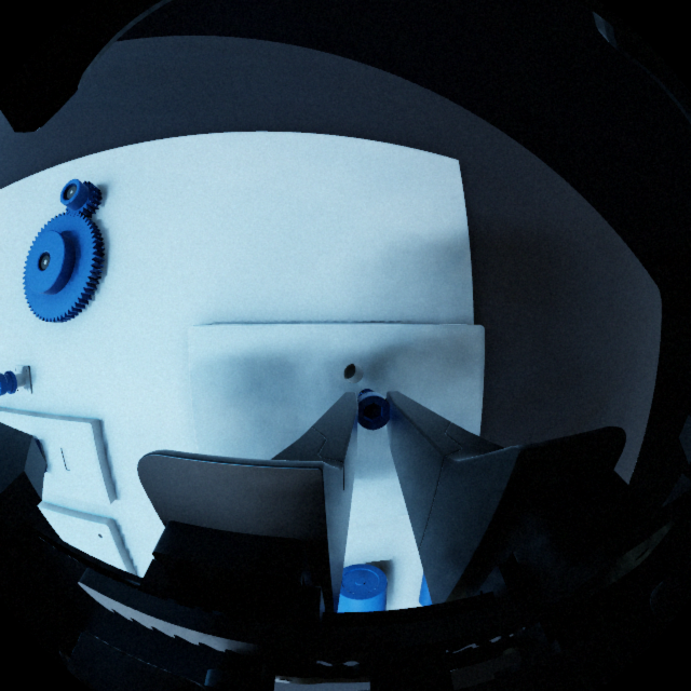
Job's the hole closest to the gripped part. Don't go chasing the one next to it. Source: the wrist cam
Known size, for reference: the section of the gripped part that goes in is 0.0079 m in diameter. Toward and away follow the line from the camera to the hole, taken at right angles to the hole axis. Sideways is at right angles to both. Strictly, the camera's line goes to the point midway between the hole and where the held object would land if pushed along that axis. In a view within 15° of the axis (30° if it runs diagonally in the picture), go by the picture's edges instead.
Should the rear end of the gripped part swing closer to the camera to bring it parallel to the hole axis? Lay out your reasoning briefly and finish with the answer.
Leading end at (367, 397)
20 mm back along its center line: (371, 408)
If it were straight, that would be at (382, 408)
The difference has a component of 9.2 px closer to the camera
At about 2.48 px/mm, that's 9.2 / 2.48 = 3.7 mm
Its rear end leans asin(3.7 / 20) = 11° that way, so its leading end points farther from the camera
=> No
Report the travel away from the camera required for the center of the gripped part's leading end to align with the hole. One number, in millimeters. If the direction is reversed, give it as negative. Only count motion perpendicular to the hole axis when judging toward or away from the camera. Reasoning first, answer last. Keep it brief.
Leading end at (367, 397), hole at (353, 373)
Gap along the axis ≈ 9.2 mm
Pushed straight in, it lands at (361, 393)
Its miss has a component of 16.7 px farther from the camera
Scale that way ≈ 2.07 px/mm
Offset = 16.7 / 2.07 = 8.1 mm
=> -8.1
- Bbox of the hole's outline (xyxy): [344, 363, 363, 383]
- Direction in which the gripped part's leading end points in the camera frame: [-0.01, -0.02, 1.00]
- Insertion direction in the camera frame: [-0.22, -0.03, 0.98]
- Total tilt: 12 degrees
